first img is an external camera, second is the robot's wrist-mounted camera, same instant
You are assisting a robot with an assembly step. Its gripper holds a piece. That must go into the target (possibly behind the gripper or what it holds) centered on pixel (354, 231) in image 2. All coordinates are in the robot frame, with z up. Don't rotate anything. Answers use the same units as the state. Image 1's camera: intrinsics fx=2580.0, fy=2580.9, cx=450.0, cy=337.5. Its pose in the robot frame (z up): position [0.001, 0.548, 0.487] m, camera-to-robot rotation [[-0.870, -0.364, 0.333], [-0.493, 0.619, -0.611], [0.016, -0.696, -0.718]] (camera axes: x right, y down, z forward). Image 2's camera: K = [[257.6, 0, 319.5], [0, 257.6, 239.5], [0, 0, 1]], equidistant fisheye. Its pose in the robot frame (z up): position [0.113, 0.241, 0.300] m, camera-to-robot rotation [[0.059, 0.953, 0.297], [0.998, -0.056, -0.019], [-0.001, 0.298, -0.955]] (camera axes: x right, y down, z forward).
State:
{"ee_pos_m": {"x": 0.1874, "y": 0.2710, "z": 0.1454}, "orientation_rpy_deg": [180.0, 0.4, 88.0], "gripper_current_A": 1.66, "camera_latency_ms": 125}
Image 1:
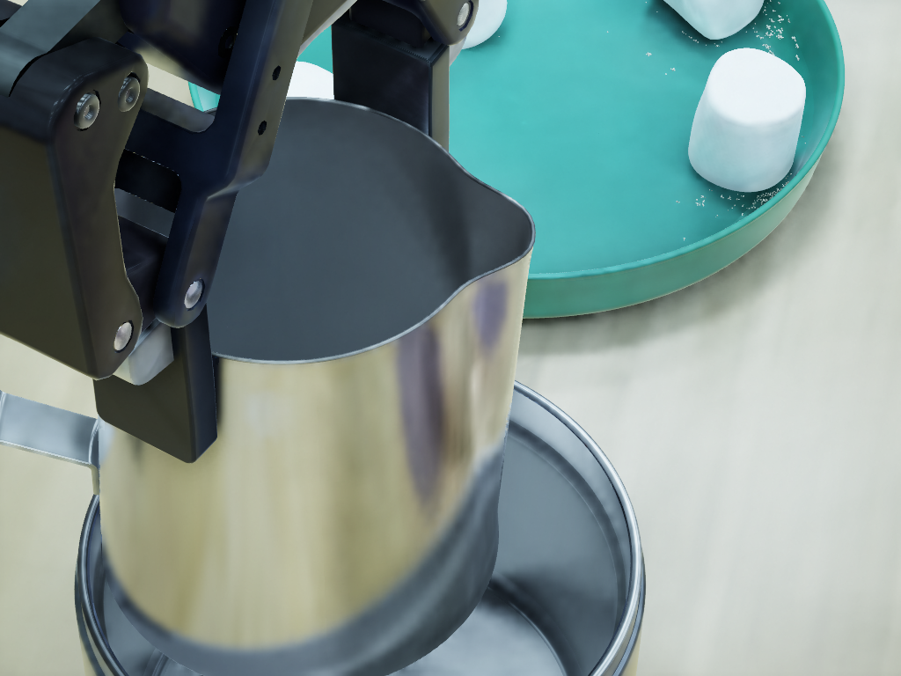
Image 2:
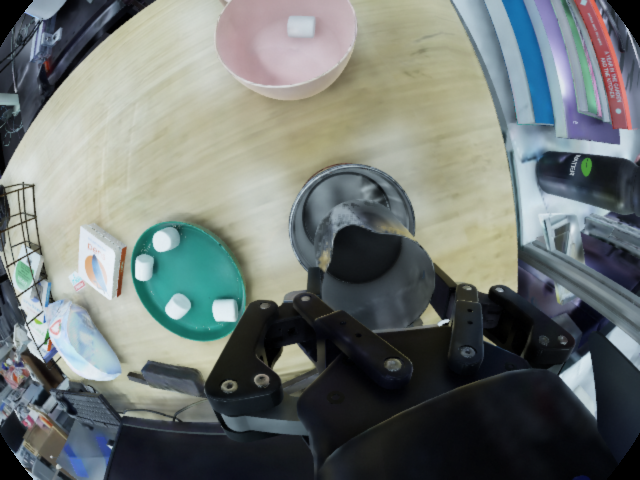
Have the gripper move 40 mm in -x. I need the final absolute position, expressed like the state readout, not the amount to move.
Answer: {"x": 0.1474, "y": 0.2710, "z": 0.1454}
